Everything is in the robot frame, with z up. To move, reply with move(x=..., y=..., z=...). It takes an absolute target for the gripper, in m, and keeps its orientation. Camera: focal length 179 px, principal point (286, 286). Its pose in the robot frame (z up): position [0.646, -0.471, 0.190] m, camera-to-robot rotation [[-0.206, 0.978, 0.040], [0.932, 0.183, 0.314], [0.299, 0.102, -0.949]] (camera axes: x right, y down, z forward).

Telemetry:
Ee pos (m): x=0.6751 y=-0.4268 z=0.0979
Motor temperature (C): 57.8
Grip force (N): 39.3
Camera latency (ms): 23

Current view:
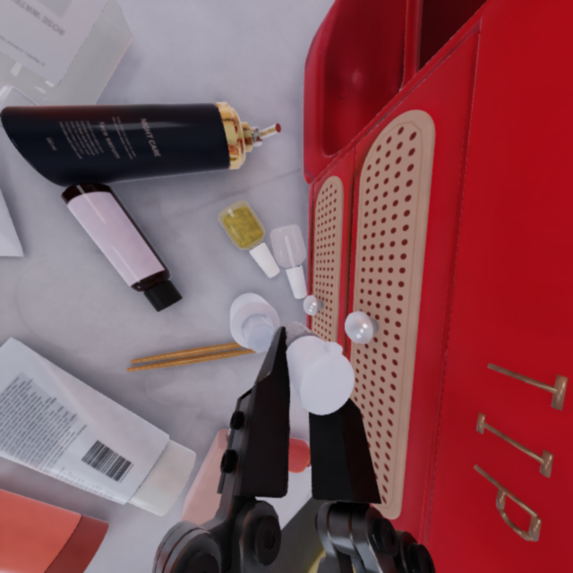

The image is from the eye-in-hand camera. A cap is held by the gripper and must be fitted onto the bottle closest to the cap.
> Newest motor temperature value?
57.8 C
